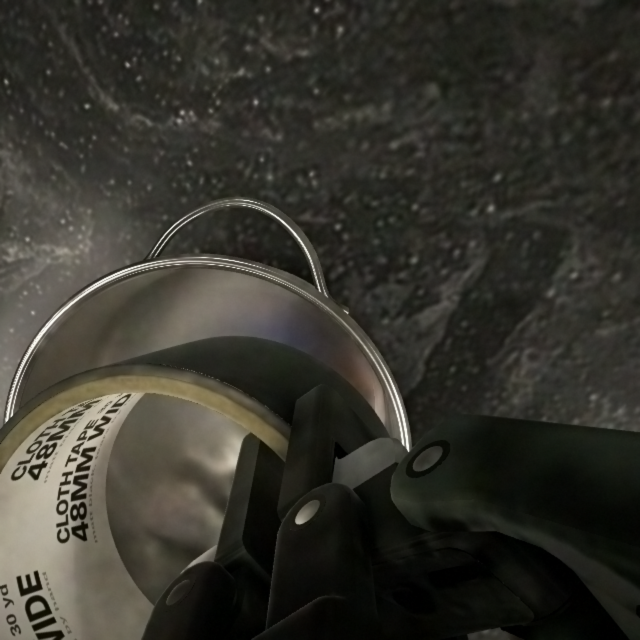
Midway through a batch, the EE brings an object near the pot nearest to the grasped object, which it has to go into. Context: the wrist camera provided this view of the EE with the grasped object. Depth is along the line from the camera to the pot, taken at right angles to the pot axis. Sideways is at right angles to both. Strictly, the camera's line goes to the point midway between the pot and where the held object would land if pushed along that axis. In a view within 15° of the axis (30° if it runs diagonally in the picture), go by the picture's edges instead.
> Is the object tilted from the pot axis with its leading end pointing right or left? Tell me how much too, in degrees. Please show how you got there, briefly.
Leading end at [239, 505]
30 mm back along its center line: [190, 552]
If it were straight, that would be at [215, 568]
The difference has a component of 29.1 px left
At about 4.66 px/mm, that's 29.1 / 4.66 = 6.2 mm
Its rear end leans asin(6.2 / 30) = 12° that way, so its leading end points right
=> right, 12°
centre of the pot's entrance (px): [202, 462]
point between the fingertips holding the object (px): [319, 449]
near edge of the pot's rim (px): [287, 286]
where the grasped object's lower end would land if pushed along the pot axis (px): [255, 465]
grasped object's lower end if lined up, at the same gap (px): [179, 501]
